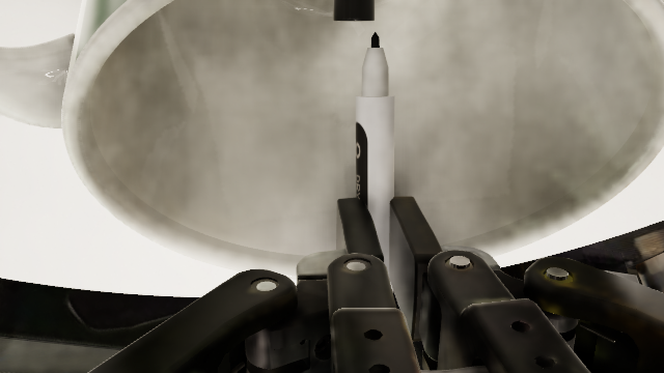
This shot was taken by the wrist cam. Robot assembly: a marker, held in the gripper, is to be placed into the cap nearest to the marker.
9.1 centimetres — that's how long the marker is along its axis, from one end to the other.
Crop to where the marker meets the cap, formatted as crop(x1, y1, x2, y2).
crop(320, 0, 480, 160)
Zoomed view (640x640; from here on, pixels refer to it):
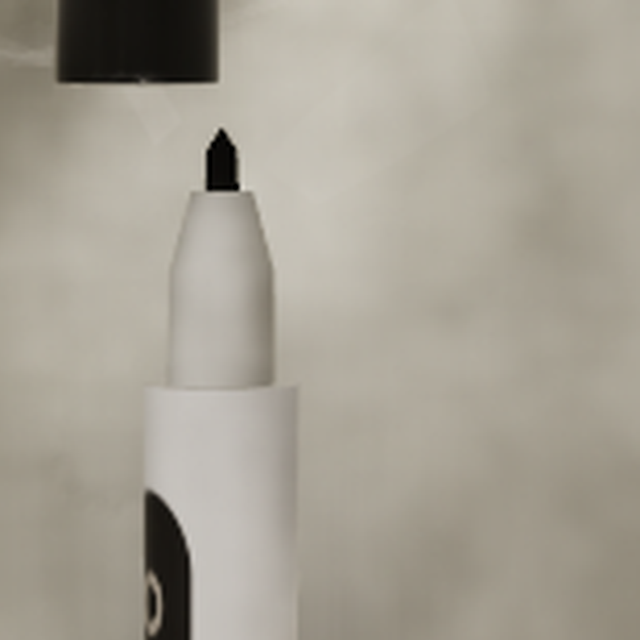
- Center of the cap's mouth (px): (137, 84)
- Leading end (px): (221, 125)
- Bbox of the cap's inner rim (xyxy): [77, 83, 197, 85]
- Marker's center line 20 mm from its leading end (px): (221, 446)
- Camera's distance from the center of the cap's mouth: 16.4 cm
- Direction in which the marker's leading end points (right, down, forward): [-0.01, -0.98, -0.22]
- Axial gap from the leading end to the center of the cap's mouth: 2.5 mm
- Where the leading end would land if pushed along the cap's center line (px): (222, 84)
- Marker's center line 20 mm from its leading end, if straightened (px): (217, 445)
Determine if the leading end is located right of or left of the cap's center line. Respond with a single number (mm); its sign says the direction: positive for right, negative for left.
5.3
